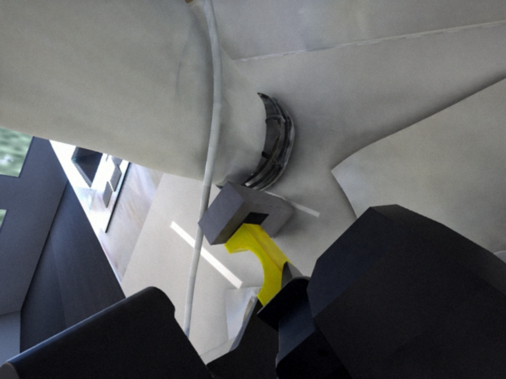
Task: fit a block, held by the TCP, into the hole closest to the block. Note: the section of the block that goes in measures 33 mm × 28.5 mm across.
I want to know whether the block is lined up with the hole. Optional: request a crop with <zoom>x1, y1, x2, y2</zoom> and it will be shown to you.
<zoom>190, 160, 330, 300</zoom>
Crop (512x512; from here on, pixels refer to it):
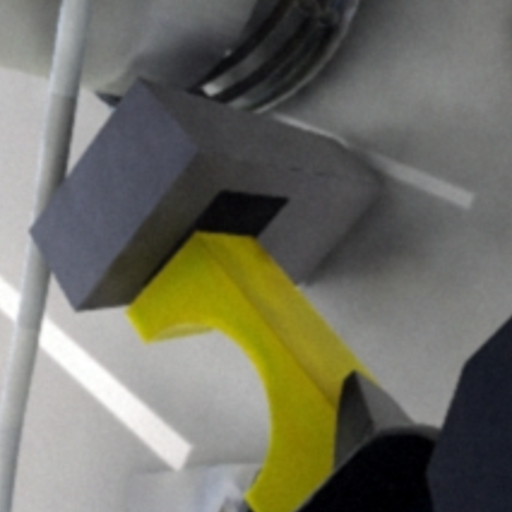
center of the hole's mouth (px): (220, 238)
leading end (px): (192, 271)
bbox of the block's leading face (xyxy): [123, 230, 254, 310]
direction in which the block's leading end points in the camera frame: [-0.59, -0.62, 0.52]
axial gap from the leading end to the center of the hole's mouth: 1.4 mm
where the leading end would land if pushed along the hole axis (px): (189, 267)
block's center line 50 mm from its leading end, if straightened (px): (311, 433)

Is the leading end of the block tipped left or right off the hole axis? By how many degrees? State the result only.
0°

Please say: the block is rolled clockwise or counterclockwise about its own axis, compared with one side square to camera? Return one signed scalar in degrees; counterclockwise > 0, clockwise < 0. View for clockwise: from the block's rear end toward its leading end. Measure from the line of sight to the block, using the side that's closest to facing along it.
26

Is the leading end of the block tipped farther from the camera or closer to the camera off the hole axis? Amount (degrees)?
closer, 1°

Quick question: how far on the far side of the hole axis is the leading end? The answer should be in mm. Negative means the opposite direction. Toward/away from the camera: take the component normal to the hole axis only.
2.0

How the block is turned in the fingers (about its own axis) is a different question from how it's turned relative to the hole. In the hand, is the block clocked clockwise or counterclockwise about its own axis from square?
clockwise

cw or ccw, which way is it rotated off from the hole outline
cw

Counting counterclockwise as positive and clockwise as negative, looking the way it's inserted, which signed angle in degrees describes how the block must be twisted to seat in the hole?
4°
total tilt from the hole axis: 1°
